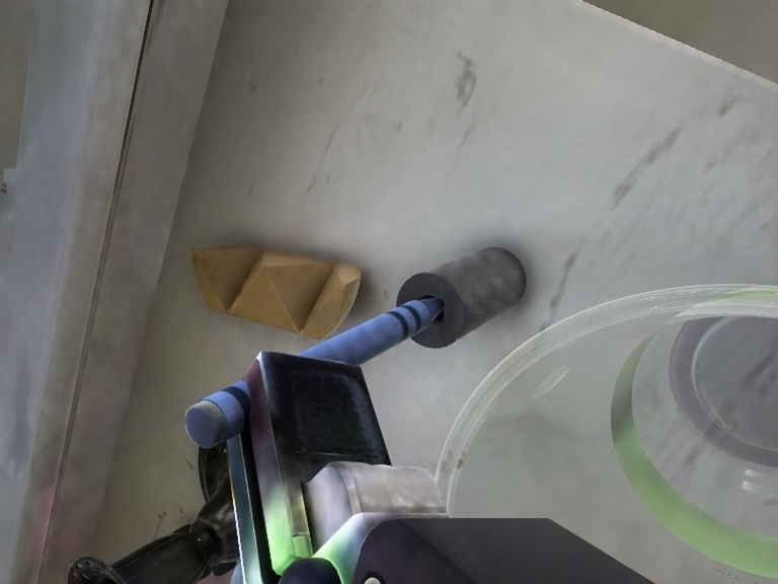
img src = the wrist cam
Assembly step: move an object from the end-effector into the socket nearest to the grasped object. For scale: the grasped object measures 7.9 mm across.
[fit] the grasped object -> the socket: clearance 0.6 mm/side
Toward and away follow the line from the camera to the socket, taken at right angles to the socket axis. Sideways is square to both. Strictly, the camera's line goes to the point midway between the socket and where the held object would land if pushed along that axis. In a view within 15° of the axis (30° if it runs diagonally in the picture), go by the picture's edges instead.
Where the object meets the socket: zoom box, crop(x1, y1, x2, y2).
crop(350, 220, 490, 360)
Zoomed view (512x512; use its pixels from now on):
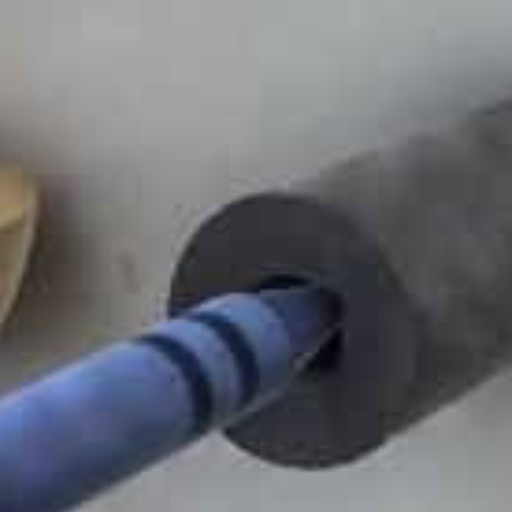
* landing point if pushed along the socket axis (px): (340, 300)
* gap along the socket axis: 2.3 mm
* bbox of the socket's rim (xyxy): [235, 274, 342, 391]
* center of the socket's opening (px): (288, 333)
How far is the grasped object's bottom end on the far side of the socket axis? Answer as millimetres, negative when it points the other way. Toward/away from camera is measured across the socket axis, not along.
-5.3
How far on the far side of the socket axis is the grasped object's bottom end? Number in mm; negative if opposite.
-5.3
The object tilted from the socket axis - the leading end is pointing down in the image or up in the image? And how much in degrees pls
1° up
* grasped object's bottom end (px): (326, 306)
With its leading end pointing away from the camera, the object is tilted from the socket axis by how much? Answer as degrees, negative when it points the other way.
-1
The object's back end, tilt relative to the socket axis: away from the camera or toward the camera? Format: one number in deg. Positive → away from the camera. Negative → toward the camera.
1
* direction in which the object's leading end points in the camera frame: [0.53, -0.22, 0.82]
